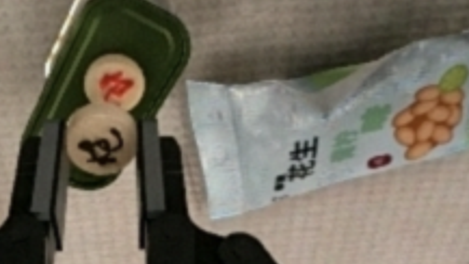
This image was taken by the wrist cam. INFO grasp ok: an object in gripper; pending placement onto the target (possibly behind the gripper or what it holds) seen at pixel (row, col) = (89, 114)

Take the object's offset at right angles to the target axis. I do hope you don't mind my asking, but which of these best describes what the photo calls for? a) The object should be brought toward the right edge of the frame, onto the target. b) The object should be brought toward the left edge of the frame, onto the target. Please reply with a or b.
a

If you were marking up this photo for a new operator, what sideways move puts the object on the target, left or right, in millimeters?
Right, 4 mm

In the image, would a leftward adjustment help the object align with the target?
No

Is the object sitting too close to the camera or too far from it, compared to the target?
Too close

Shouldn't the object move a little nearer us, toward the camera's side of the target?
No

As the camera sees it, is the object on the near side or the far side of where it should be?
the near side
